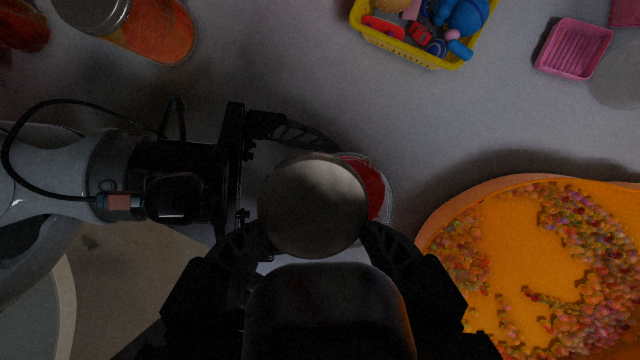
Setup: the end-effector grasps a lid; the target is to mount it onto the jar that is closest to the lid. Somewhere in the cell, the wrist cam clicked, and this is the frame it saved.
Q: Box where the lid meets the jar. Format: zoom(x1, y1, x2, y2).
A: zoom(230, 90, 470, 330)
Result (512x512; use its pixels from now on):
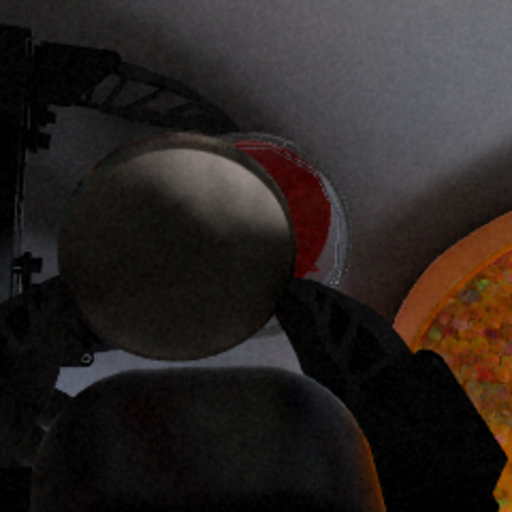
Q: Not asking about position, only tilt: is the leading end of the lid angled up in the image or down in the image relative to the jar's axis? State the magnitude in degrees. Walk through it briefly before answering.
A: Leading end at (177, 248)
10 mm back along its center line: (178, 260)
If it were straight, that would be at (172, 255)
The difference has a component of 4.6 px down in the image
At about 2.82 px/mm, that's 4.6 / 2.82 = 1.6 mm
Its tail end leans asin(1.6 / 10) = 9° that way, so its leading end points up in the image
Final answer: 9° up
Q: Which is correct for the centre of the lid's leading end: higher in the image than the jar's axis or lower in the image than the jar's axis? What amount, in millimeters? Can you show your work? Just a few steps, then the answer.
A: Leading end at (177, 248), jar at (244, 240)
Gap along the axis ≈ 19.3 mm
Pushed straight on, it lands at (187, 237)
Its miss has a component of 1.2 px up in the image
Scale that way ≈ 2.45 px/mm
Offset = 1.2 / 2.45 = 0.5 mm
Final answer: 0.5 mm higher
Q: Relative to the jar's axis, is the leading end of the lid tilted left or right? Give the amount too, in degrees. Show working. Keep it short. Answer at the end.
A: Leading end at (177, 248)
10 mm back along its center line: (178, 260)
If it were straight, that would be at (172, 255)
The difference has a component of 6.0 px right
At about 2.83 px/mm, that's 6.0 / 2.83 = 2.1 mm
Its tail end leans asin(2.1 / 10) = 12° that way, so its leading end points left
Final answer: 12° left
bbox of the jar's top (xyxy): [142, 135, 352, 340]
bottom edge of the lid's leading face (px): (177, 350)
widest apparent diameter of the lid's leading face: 234 px
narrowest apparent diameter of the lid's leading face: 216 px
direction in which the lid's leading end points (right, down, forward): [-0.05, -0.29, 0.96]
